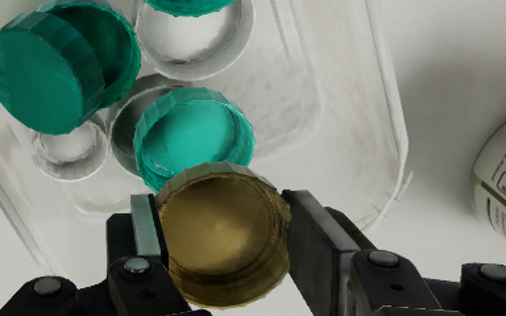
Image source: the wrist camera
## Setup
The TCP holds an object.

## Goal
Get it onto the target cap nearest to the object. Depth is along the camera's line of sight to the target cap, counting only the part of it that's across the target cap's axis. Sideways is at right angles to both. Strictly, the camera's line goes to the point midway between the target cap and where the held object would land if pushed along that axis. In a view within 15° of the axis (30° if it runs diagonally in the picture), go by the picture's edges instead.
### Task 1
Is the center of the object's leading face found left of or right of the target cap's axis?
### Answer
Left

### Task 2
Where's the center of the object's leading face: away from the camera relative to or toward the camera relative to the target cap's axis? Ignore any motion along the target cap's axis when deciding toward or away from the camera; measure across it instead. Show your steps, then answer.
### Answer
Leading end at (214, 224), target cap at (196, 153)
Gap along the axis ≈ 32.3 mm
Pushed straight on, it lands at (188, 161)
Its miss has a component of 5.0 px away from the camera
Scale that way ≈ 2.42 px/mm
Offset = 5.0 / 2.42 = 2.1 mm
Answer: Away

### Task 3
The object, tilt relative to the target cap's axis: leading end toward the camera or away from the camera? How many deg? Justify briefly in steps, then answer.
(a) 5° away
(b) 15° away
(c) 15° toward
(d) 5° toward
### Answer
If it were straight, the object would be seen about 43° from end-on
It's seen about 28° from end-on
Its back end leans 43 - 28 = 15° toward the camera, so its leading end points away from the camera
Answer: b
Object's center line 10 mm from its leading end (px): (221, 241)
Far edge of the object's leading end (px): (239, 281)
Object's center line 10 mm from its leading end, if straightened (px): (224, 248)
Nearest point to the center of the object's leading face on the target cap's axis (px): (224, 214)
